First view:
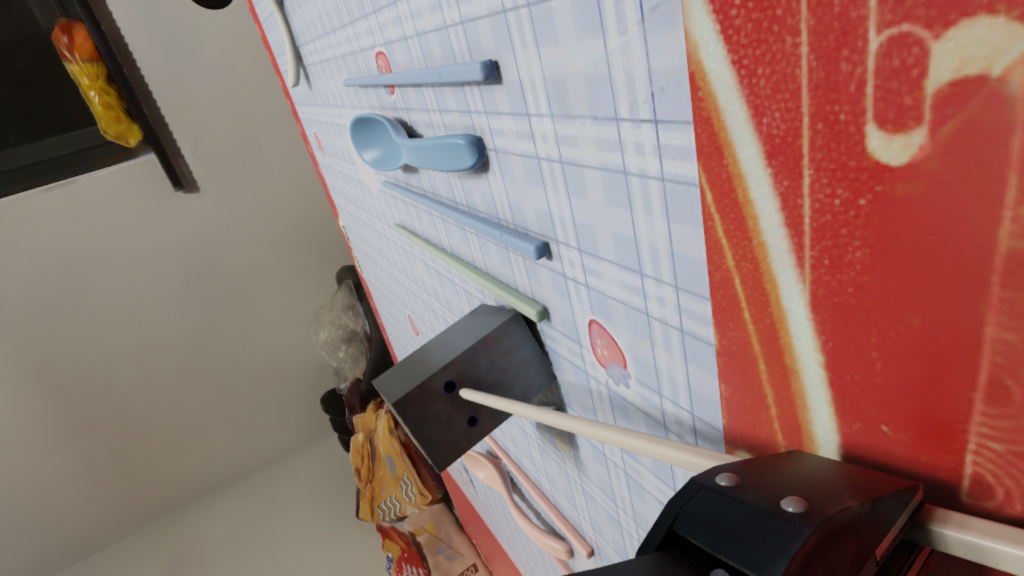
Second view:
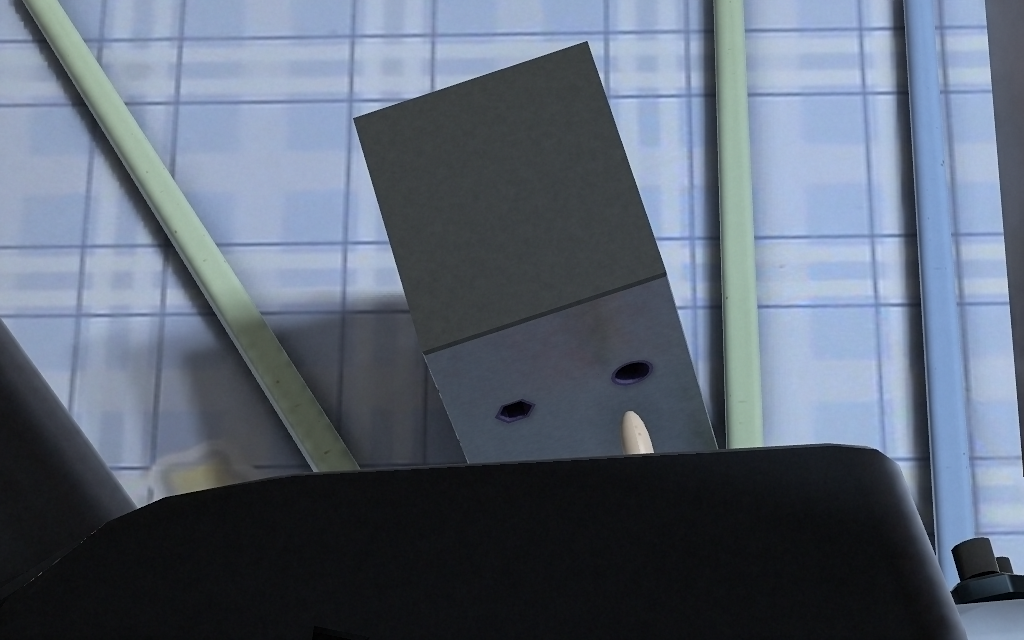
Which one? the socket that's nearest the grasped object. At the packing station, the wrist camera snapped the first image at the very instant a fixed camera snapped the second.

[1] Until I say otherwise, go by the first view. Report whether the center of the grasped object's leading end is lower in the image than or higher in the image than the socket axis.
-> lower

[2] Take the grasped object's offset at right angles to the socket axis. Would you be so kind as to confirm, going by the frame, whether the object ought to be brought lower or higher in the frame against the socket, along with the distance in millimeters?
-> Higher, 1.2 mm

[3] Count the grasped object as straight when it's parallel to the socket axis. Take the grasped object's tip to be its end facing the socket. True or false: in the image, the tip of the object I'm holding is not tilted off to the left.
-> False

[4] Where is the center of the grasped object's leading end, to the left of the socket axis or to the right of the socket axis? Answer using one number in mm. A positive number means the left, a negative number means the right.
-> -3.2

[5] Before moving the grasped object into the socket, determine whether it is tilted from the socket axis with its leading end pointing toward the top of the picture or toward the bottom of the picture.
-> down

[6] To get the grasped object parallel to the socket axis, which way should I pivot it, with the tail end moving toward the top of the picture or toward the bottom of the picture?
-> down
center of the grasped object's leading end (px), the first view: (460, 391)
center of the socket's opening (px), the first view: (450, 387)
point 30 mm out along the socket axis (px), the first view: (471, 401)
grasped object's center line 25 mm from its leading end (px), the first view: (489, 400)
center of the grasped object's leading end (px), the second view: (628, 411)
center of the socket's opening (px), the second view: (632, 372)
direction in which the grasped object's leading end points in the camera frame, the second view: [-0.22, -0.91, 0.35]
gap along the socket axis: 6.0 mm
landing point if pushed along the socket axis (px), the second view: (619, 383)
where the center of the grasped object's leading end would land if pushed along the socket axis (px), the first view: (456, 389)
